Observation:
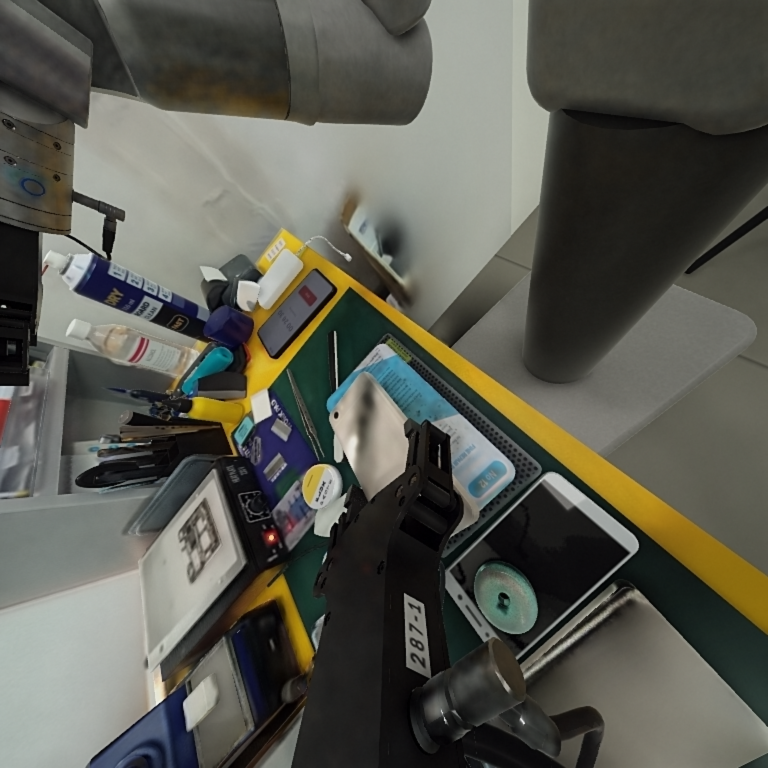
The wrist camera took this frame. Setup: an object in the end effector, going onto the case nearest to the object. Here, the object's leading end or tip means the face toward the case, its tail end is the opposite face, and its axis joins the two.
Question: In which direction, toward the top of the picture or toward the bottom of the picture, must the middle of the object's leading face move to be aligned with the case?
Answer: up
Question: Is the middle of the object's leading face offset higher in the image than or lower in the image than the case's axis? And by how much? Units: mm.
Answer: lower, 20.3 mm
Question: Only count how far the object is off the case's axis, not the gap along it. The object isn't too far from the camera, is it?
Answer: No, it isn't.
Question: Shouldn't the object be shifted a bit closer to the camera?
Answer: No
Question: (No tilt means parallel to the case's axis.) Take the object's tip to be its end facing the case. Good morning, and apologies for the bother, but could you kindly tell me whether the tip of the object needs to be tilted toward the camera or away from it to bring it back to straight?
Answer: Away
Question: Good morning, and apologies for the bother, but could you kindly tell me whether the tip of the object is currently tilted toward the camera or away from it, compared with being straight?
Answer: Toward
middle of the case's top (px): (400, 430)
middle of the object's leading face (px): (387, 452)
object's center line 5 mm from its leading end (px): (383, 451)
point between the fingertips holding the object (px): (386, 463)
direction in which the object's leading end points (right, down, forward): [0.64, 0.25, 0.72]
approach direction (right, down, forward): [0.44, 0.27, 0.86]
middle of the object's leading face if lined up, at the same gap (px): (384, 426)
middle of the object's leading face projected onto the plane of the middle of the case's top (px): (404, 453)
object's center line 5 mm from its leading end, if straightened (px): (384, 452)
